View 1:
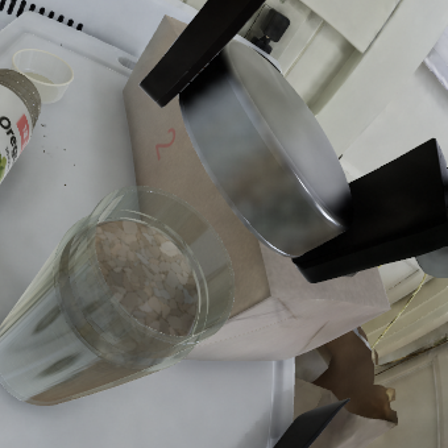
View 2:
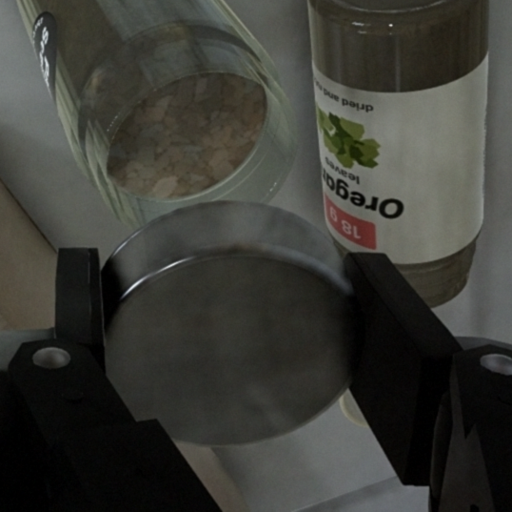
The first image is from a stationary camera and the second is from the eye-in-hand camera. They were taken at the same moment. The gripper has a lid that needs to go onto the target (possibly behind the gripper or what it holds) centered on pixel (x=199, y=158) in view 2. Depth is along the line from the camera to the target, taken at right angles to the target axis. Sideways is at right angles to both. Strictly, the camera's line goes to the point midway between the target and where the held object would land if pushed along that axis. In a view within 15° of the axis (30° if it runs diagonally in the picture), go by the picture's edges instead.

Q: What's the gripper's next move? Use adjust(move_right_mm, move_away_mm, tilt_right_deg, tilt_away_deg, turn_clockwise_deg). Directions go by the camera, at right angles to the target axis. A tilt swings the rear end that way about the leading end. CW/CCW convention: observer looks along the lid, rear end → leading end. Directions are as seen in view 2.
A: adjust(9.2, -13.4, 9, 5, 0)
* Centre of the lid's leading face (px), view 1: (253, 158)
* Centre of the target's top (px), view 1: (170, 256)
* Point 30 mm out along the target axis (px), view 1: (265, 165)
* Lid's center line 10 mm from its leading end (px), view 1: (288, 131)
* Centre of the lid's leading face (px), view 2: (219, 304)
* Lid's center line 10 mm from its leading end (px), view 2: (228, 344)
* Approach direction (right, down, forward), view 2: [-0.20, -0.52, 0.83]
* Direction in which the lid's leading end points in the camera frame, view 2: [-0.02, -0.52, 0.85]
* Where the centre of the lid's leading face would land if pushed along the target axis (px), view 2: (182, 229)
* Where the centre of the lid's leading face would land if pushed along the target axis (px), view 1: (196, 218)
